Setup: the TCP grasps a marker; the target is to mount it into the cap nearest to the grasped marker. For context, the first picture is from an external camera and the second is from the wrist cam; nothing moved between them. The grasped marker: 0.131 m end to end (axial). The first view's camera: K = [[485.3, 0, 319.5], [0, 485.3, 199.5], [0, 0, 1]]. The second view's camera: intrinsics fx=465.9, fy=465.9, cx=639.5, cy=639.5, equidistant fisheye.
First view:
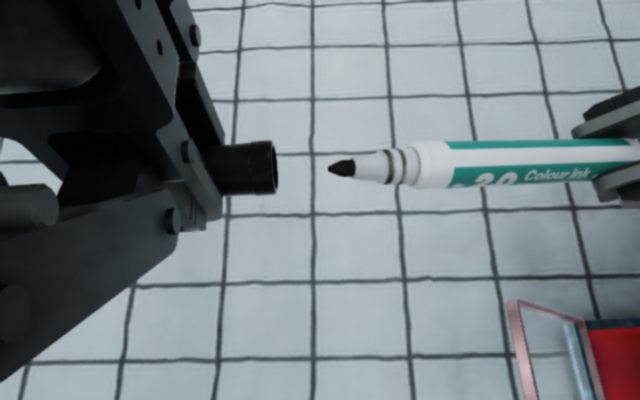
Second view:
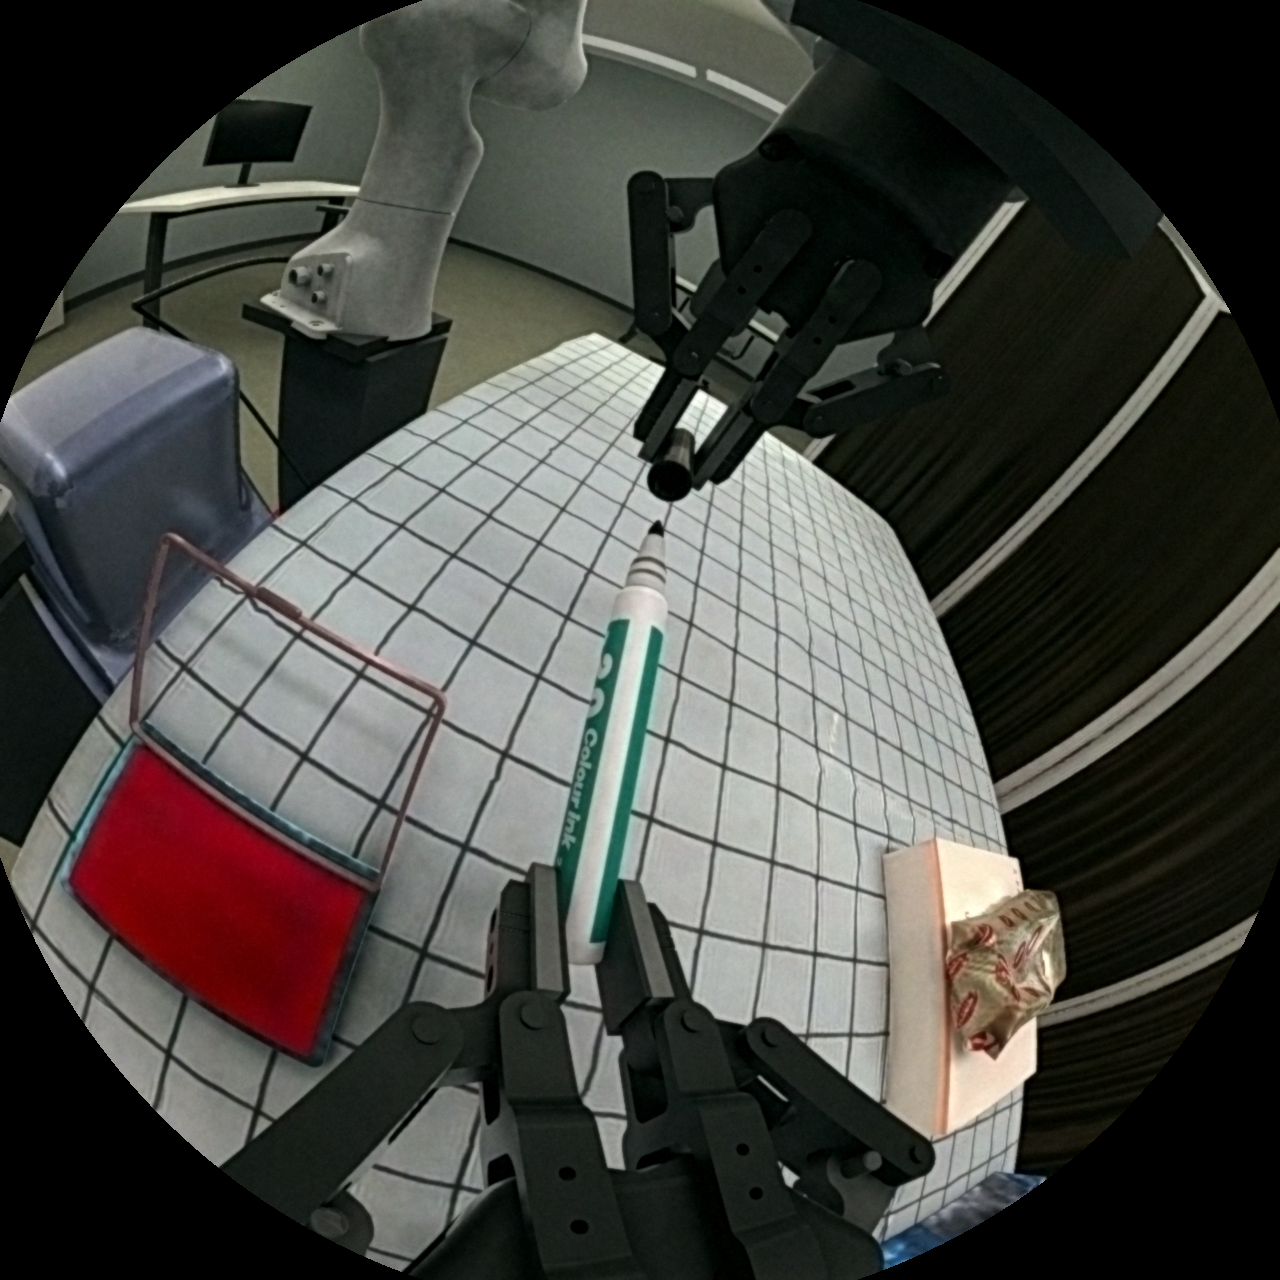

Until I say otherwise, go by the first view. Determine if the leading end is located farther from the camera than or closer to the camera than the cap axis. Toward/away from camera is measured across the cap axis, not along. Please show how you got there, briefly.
The first view: leading end at (328, 168), cap at (274, 167)
The second view: leading end at (658, 521), cap at (669, 482)
Let g be the gap along the axis, d the offset away from the first view's camera, and s the offset downward in the first view
s ≈ 1.6 mm
In the first view it looks 16.4 mm out along the axis: 0.99 g + 0.11 d = 16.4
In the second view it looks 13.3 mm out along the axis: 0.42 g + 0.89 d + 0.17 s = 13.3
Solving: g = 15.8 mm, d = 7.2 mm
So: Farther
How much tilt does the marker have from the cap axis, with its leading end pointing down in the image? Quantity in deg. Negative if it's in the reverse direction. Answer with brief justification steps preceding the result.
Leading end at (328, 168)
50 mm back along its center line: (462, 164)
If it were straight, that would be at (490, 157)
The difference has a component of 5.3 px down in the image
At about 3.06 px/mm, that's 5.3 / 3.06 = 1.7 mm
Its rear end leans asin(1.7 / 50) = 2° that way, so its leading end points up in the image
So: -2
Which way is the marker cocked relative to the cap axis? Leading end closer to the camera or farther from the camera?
Closer
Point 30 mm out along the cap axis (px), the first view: (376, 160)
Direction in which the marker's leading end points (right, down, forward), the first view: [-0.93, 0.05, -0.36]
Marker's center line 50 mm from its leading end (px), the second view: (629, 661)
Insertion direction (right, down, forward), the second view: [0.16, -0.68, 0.71]
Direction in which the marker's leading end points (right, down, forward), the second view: [0.18, -0.90, 0.40]
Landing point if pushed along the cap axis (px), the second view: (664, 500)
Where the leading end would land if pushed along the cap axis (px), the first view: (277, 172)
